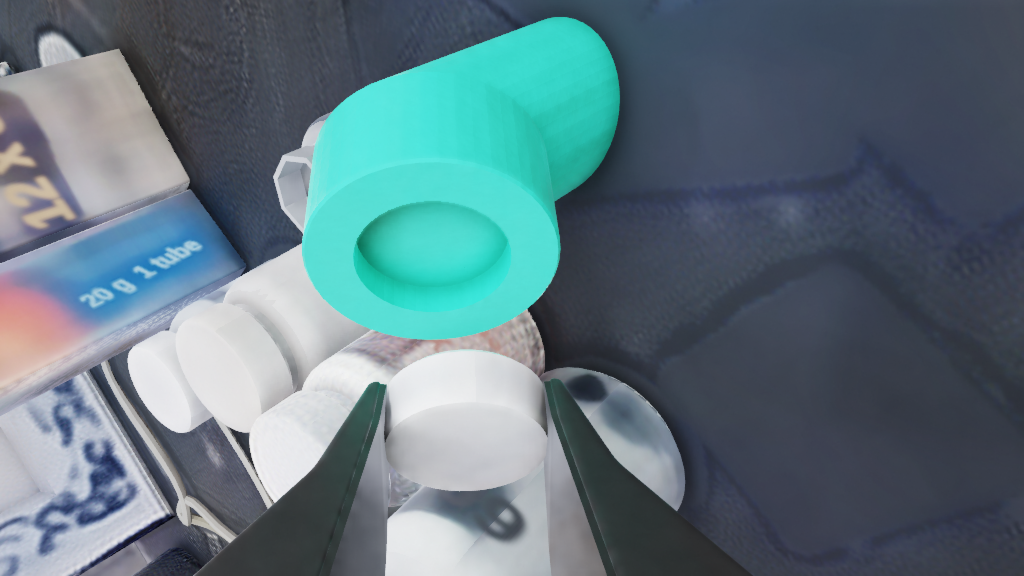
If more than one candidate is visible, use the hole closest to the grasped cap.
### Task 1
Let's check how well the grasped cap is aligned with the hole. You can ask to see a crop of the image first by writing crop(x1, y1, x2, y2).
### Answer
crop(270, 120, 660, 510)
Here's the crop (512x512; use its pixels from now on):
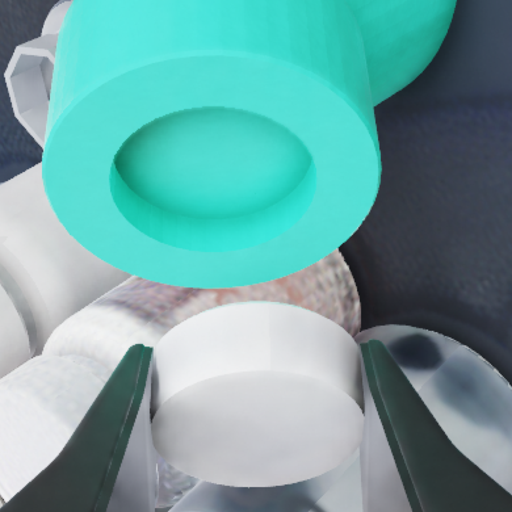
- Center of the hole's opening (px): (214, 184)
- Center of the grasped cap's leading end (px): (256, 359)
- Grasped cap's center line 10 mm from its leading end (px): (257, 427)
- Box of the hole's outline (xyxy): [109, 106, 316, 252]
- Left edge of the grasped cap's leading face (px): (149, 362)
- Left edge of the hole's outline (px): (108, 187)
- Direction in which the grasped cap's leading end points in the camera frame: [-0.05, -0.74, 0.67]
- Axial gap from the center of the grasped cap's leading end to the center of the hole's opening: 29.9 mm
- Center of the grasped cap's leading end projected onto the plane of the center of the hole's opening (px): (248, 190)
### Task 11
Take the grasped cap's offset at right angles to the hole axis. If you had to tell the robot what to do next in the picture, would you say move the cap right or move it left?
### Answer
I'd say move it left.
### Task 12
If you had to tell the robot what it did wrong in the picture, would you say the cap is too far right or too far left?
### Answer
I'd say it's too far right.
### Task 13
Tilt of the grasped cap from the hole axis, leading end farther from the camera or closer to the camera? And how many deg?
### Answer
0°
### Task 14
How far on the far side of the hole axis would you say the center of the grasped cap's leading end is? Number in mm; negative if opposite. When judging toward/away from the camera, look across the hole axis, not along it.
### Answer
1.6
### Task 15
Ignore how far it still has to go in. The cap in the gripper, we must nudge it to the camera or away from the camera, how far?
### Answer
To the camera, 1.6 mm.
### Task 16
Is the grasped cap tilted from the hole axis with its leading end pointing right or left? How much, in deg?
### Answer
1° right
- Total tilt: 1°
